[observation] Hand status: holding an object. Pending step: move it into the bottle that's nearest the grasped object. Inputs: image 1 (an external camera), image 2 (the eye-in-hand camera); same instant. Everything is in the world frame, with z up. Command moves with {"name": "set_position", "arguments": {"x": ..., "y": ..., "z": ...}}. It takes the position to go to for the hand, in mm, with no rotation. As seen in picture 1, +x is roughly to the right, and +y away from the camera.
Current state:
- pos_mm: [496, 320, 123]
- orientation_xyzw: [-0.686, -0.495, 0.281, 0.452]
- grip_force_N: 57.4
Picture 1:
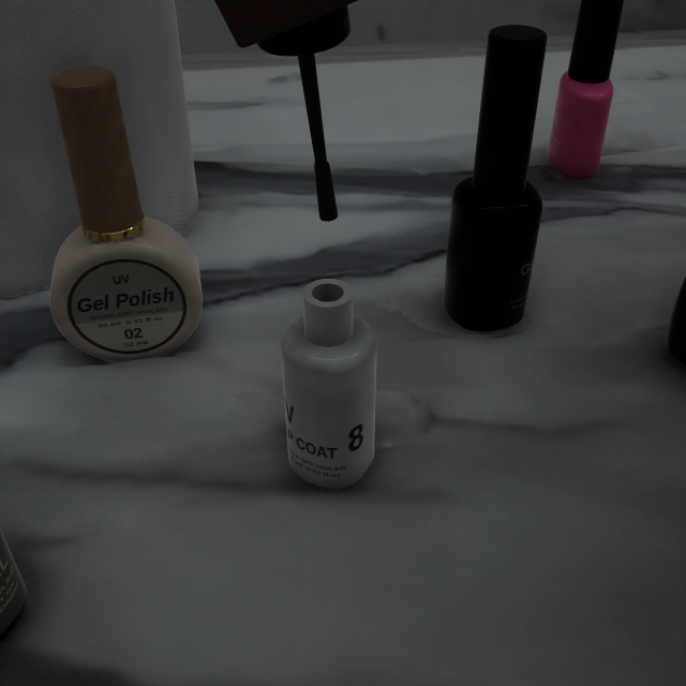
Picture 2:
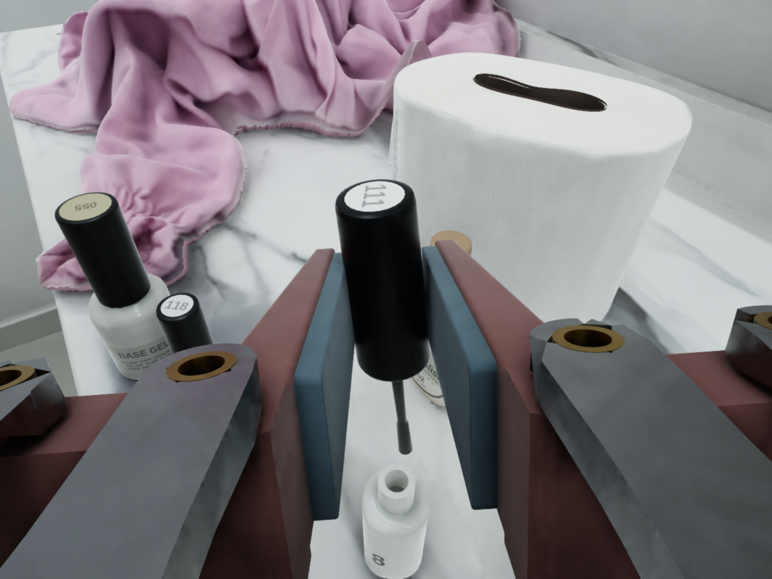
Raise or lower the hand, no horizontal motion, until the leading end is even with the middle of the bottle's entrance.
{"name": "set_position", "arguments": {"x": 496, "y": 320, "z": 105}}
